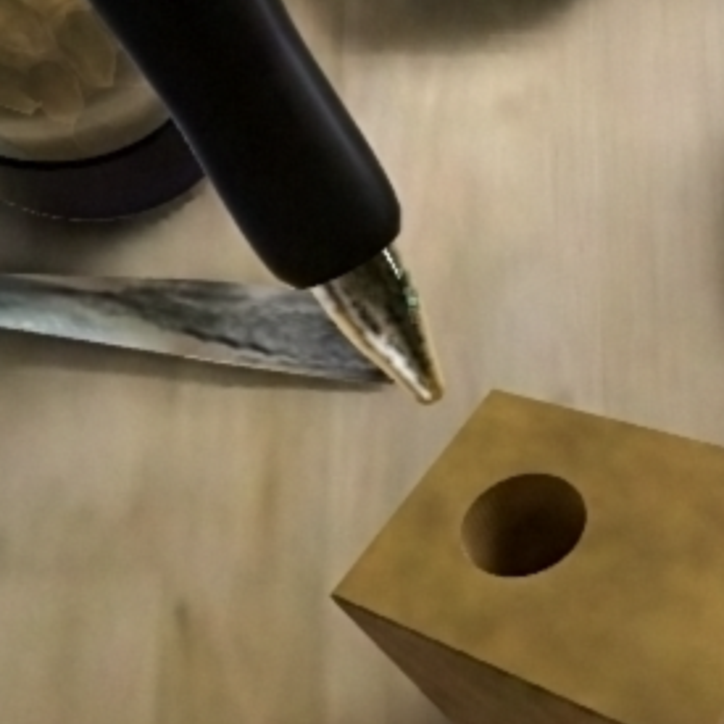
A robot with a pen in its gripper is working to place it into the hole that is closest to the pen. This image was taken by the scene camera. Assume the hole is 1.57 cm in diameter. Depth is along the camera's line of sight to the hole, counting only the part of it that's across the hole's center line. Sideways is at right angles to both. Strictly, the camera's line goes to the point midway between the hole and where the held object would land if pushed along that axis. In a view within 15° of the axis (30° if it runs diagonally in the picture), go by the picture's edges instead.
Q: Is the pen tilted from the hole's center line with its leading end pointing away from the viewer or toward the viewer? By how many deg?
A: toward, 14.0°

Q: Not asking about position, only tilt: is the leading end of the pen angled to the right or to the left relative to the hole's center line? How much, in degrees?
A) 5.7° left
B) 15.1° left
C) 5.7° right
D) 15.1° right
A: C
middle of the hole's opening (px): [522, 522]
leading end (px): [433, 397]
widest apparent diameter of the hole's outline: 130 px
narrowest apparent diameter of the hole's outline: 99 px
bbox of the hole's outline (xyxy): [460, 473, 586, 577]
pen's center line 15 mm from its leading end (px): [339, 244]
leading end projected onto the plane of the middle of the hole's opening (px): [496, 526]
